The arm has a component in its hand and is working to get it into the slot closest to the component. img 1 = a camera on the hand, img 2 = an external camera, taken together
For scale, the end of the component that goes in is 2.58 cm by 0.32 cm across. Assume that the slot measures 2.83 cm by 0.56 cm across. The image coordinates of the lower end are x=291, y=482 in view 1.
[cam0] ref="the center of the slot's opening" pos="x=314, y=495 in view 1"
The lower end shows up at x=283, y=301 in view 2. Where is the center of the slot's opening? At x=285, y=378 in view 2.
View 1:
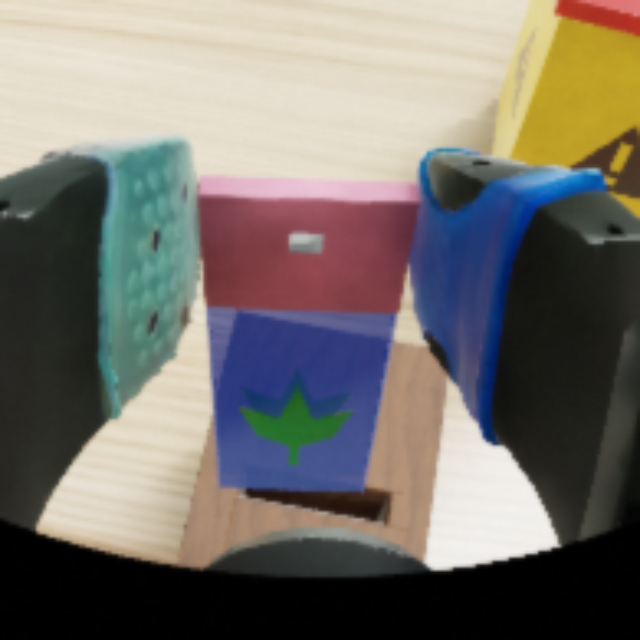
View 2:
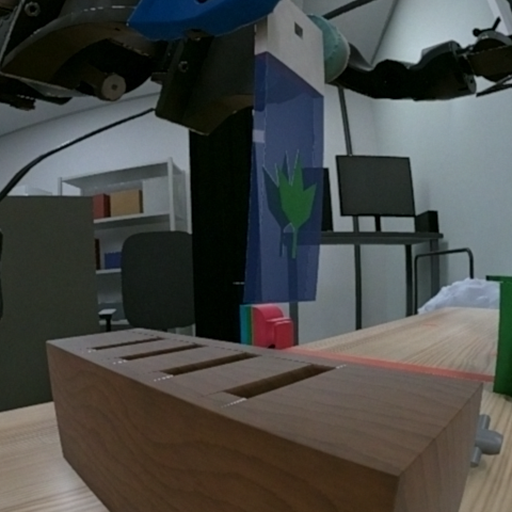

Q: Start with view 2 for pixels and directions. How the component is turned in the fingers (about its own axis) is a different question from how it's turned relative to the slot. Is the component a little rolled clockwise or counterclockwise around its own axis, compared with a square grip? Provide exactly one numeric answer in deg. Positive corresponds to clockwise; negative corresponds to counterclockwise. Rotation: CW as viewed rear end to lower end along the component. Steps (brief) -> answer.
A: Across its lower end, its midline runs from x=277, y=301 to x=289, y=302
Square in the fingers, that would run from x=277, y=301 to x=289, y=302
So it's rolled about 0°
Final answer: 0
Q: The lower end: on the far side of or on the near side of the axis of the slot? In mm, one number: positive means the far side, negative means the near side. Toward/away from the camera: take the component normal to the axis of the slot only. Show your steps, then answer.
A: View 2: lower end at x=283, y=301, slot at x=285, y=378
View 1: lower end at x=291, y=482, slot at x=314, y=495
Let g be the gap along the axis, d the offset away from view 2's camera, and s the offset to the right in view 2
s ≈ -0.1 mm
In view 2 it looks 16.9 mm out along the axis: 0.96 g + 0.27 d = 16.9
In view 1 it looks 1.1 mm out along the axis: 0.35 g - 0.66 d + 0.67 s = 1.1
Solving: g = 15.8 mm, d = 6.6 mm
Final answer: 6.6
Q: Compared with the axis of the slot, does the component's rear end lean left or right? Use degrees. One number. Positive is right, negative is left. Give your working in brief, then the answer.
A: Lower end at x=283, y=301
50 mm back along its center line: x=293, y=90
If it were straight, that would be at x=269, y=92
The difference has a component of 23.8 px right
At about 4.26 px/mm, that's 23.8 / 4.26 = 5.6 mm
Its rear end leans asin(5.6 / 50) = 6° that way, so its lower end points left
Final answer: 6
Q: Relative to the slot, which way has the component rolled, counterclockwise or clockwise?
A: Counterclockwise
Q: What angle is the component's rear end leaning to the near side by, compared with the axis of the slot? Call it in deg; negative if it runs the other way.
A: 1
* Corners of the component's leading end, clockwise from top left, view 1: x=219, y=471, x=364, y=476, x=364, y=492, x=218, y=488
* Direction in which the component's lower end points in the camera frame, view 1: [-0.02, 0.62, 0.78]
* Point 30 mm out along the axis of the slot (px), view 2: x=281, y=235
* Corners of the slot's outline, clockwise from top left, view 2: x=223, y=391, x=313, y=364, x=335, y=367, x=246, y=398
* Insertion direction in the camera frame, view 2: [0.05, 0.99, 0.15]
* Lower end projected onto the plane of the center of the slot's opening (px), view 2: x=284, y=371
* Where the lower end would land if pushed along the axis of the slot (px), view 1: x=286, y=511
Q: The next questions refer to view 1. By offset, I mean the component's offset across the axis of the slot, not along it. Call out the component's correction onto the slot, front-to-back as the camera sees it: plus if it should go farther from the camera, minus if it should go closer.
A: +4.5 mm
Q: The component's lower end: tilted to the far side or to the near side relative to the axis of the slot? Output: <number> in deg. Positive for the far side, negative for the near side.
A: -6
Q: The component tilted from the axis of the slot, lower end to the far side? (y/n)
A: No
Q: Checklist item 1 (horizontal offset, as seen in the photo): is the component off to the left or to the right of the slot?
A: Left
